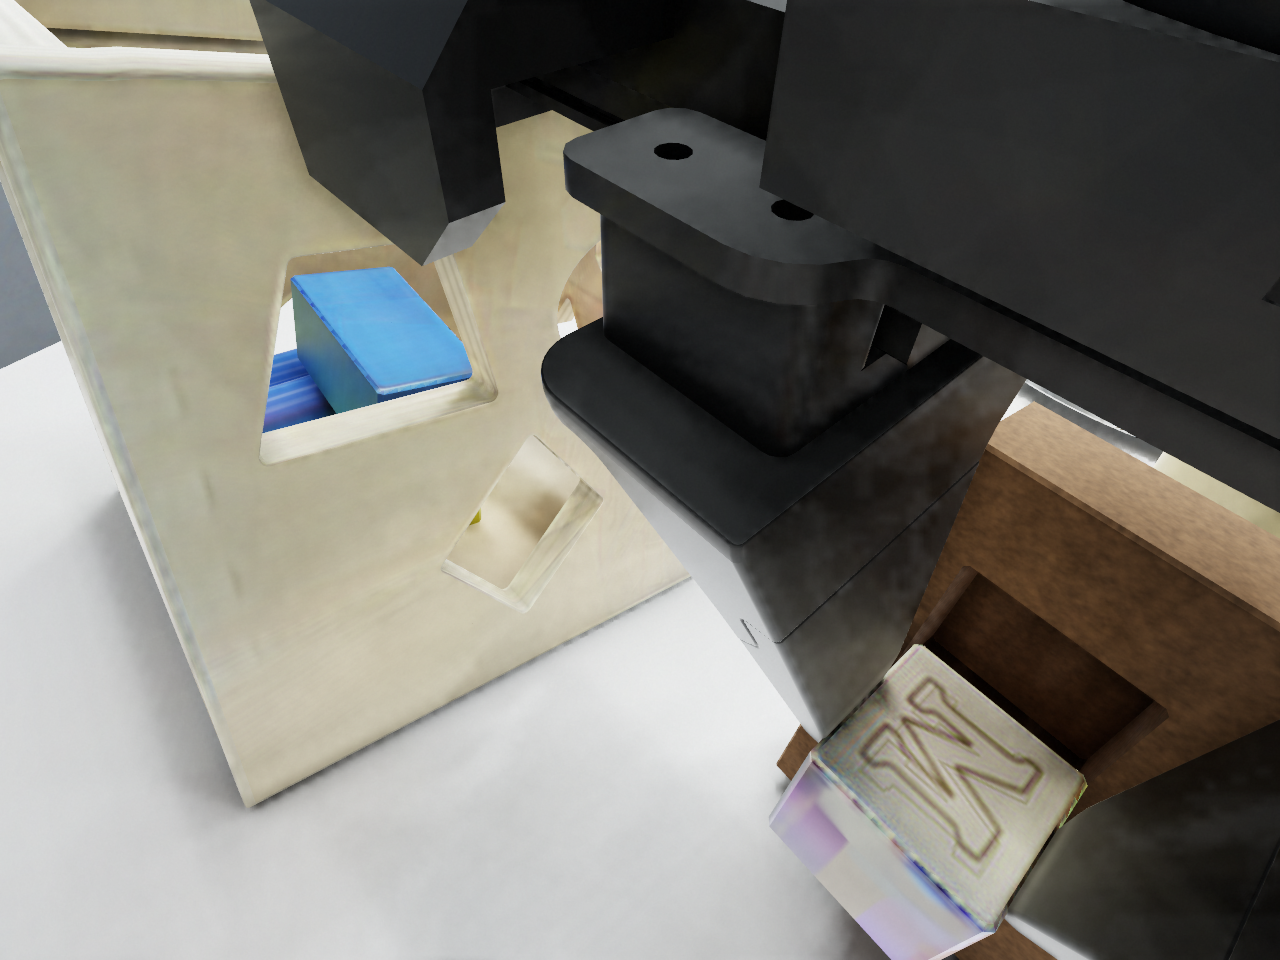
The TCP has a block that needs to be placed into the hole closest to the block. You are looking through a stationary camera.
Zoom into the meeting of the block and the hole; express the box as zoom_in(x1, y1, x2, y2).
zoom_in(690, 390, 1260, 960)
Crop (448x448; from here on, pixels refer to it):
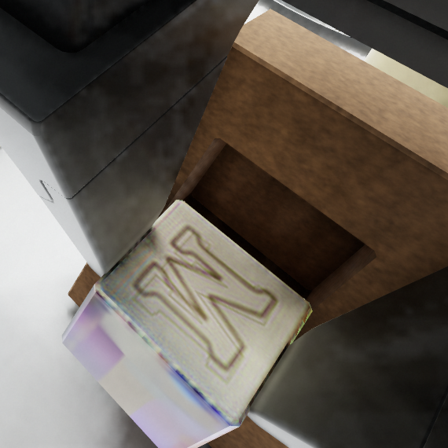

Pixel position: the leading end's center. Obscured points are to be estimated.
(213, 277)

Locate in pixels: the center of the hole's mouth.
(248, 238)

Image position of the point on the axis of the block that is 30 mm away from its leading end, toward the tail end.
(132, 377)

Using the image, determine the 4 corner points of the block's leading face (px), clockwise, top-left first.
(180, 194), (317, 305), (244, 355), (136, 257)

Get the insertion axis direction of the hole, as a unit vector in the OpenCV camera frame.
[0.75, -0.31, 0.59]

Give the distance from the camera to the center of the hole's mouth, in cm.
13.5 cm

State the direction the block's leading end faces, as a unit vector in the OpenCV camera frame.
[0.75, -0.43, 0.51]

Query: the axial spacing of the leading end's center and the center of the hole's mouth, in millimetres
5.5 mm

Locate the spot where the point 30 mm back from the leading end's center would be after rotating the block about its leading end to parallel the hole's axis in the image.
(136, 364)

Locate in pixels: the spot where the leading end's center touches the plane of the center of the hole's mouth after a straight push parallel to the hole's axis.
(225, 264)

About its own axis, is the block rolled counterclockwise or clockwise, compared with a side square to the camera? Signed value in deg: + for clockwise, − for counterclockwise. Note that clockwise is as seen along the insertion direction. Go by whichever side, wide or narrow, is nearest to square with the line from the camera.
+3

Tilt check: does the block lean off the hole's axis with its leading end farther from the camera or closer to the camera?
Closer

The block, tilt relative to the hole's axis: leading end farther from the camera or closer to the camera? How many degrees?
Closer, 8°

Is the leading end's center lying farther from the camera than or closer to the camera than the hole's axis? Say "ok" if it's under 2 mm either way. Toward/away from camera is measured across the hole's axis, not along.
Farther

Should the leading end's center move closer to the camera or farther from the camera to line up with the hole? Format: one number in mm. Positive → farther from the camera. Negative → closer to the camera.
-10.2
